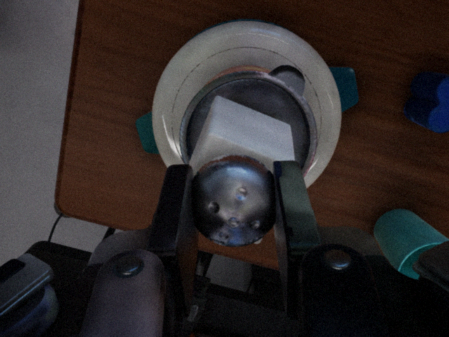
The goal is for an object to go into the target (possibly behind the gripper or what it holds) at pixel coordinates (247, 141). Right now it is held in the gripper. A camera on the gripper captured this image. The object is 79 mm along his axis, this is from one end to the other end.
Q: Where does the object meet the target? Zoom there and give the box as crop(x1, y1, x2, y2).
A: crop(150, 30, 400, 280)
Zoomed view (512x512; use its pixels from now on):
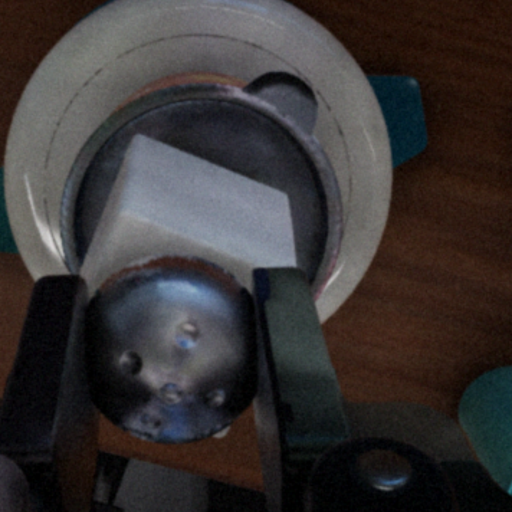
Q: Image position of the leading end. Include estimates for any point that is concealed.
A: (181, 237)
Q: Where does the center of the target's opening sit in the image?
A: (200, 228)
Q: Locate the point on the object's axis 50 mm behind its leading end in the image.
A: (176, 306)
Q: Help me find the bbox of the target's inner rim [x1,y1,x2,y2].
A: [74, 100, 327, 346]
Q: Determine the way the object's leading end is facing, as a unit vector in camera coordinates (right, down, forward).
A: [0.05, -0.27, 0.96]
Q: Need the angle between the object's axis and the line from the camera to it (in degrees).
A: 12.5°
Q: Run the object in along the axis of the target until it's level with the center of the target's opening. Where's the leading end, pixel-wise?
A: (181, 226)
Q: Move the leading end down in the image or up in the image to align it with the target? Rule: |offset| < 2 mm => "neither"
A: neither
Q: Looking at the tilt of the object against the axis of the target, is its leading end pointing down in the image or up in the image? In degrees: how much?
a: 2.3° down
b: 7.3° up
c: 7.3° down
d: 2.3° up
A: a
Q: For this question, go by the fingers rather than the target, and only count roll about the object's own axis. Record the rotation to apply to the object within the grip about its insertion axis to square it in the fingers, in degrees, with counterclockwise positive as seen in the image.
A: +24.7°
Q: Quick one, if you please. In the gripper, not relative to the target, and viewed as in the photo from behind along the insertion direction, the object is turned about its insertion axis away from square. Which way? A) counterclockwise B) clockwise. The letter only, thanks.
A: B
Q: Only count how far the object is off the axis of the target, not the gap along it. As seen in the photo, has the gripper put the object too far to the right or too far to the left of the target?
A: It has put it too far to the left.
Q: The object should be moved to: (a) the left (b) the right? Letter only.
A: b
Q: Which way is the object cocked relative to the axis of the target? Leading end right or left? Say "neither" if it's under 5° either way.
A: neither
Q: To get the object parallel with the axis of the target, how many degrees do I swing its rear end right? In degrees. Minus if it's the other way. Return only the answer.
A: 0.3
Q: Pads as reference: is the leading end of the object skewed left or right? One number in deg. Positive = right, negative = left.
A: 1.1
